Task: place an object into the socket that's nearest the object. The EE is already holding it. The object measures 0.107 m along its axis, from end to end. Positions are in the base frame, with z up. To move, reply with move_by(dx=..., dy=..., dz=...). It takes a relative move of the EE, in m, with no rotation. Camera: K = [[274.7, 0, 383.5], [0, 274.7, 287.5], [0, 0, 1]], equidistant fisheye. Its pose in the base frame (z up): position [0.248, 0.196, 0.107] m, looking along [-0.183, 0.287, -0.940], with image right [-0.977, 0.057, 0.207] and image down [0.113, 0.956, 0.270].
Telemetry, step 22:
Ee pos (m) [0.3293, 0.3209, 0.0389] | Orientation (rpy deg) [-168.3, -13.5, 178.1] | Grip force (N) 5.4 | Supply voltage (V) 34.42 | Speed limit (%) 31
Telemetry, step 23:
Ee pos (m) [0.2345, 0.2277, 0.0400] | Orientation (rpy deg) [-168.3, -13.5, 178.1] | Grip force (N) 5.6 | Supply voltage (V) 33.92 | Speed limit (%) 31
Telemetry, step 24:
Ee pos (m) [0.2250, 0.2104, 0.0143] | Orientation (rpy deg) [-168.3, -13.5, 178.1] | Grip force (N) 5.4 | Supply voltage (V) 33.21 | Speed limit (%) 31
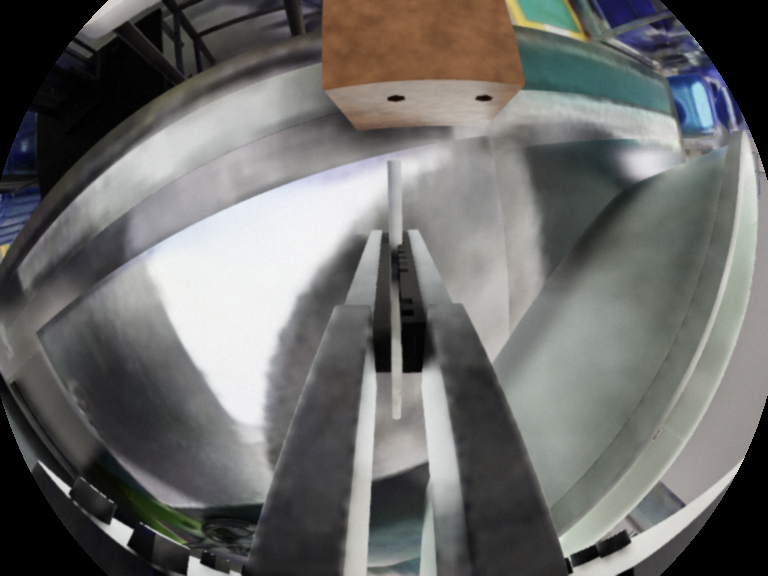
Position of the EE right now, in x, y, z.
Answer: [0.2250, 0.2104, 0.0143]
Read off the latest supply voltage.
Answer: 33.21 V
